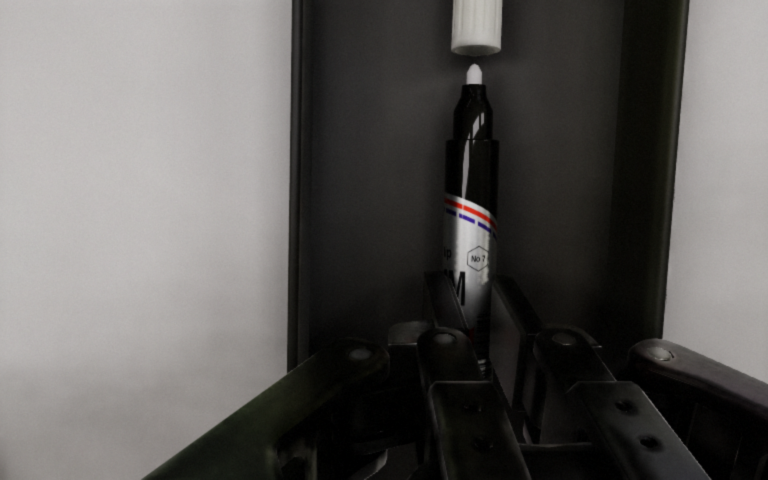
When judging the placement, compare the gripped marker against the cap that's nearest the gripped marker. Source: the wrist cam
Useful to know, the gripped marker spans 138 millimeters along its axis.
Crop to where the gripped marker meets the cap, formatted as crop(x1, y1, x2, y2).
crop(410, 30, 580, 200)
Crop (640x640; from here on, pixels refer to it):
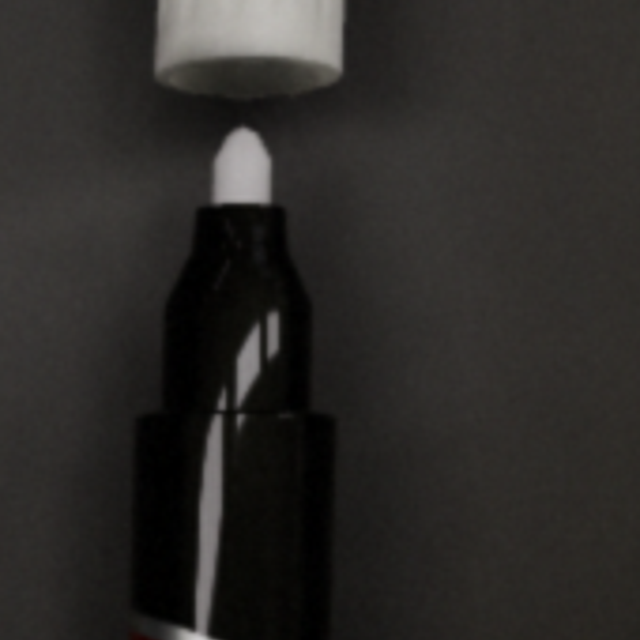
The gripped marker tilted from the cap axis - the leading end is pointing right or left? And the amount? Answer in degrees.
Left, 1°
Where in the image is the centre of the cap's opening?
(247, 79)
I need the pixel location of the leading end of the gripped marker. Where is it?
(243, 126)
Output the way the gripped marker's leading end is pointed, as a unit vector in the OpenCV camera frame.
[0.01, -0.99, -0.10]
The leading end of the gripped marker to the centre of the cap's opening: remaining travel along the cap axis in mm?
3.7 mm
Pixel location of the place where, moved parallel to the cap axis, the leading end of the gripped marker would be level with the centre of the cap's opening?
(245, 75)
